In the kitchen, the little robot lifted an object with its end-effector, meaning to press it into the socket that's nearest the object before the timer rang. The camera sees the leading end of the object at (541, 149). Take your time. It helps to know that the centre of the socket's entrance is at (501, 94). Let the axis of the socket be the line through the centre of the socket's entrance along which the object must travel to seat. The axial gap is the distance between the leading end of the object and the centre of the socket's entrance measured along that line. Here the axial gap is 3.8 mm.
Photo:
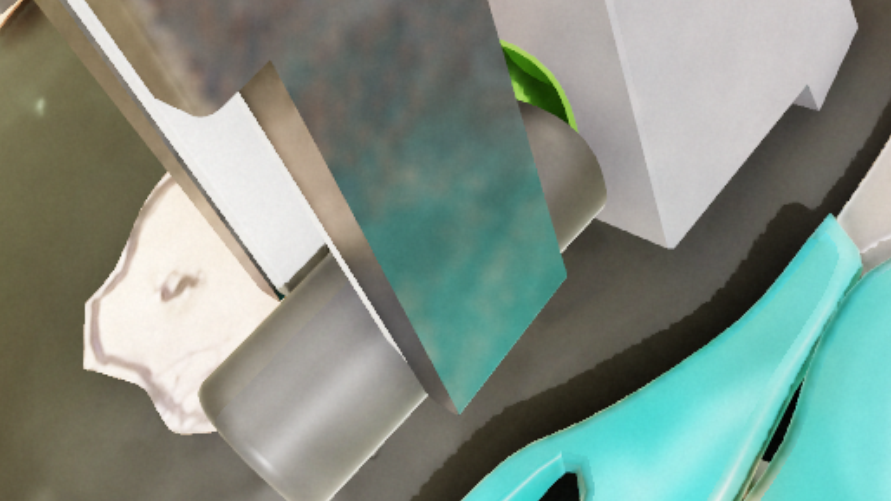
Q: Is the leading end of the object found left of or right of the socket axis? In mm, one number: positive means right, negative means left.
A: 8

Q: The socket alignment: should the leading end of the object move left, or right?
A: left

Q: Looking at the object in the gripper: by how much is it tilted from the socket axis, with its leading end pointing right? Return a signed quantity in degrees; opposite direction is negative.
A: 1

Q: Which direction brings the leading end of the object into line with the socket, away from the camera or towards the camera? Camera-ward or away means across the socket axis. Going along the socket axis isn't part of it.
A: away

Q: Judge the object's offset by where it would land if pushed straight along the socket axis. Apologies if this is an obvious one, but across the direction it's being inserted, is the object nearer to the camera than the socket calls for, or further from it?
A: nearer
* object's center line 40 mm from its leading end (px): (308, 394)
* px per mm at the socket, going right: 8.0
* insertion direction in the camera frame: [0.68, -0.68, 0.28]
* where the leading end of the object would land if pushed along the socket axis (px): (560, 128)
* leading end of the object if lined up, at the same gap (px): (482, 114)
